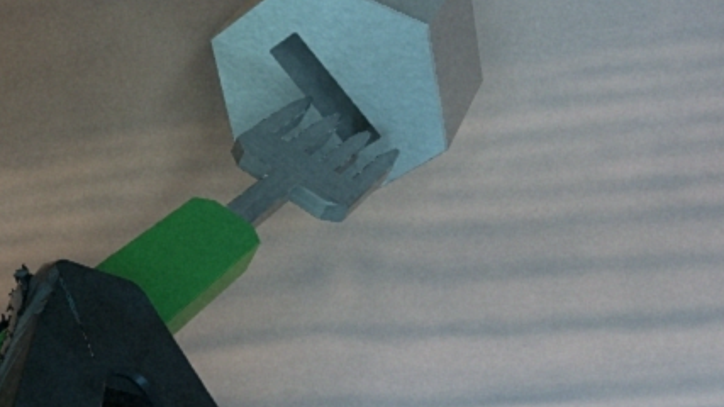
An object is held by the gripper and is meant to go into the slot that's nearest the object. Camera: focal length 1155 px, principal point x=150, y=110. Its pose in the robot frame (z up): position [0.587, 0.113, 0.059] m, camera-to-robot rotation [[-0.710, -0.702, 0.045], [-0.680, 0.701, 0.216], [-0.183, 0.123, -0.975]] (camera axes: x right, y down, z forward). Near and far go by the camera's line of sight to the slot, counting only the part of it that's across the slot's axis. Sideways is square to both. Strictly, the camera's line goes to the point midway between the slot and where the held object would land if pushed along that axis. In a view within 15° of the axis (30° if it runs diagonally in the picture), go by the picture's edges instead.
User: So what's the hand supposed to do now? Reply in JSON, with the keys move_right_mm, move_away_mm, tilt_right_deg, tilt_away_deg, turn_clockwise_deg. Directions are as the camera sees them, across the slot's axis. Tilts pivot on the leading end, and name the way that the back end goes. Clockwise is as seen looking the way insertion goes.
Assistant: {"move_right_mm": -7.7, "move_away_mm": -1.6, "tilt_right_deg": 8, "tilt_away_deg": 7, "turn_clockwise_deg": 27}
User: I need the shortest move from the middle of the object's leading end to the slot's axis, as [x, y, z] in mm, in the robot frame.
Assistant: [7.8, 0.0, 0.3]
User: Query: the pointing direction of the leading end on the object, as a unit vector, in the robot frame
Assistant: [-0.13, -0.34, -0.93]
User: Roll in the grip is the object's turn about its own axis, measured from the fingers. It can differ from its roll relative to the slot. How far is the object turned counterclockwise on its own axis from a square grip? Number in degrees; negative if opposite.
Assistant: 20
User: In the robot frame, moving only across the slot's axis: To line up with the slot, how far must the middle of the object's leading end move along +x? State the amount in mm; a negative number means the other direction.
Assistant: 8
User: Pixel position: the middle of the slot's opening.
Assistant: x=324, y=93
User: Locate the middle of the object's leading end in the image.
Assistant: x=350, y=130
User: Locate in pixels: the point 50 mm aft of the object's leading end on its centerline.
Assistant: x=233, y=223
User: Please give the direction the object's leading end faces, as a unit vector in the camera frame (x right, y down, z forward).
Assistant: [0.49, -0.26, 0.83]
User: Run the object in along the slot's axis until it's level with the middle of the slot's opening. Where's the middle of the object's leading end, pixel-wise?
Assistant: x=354, y=123
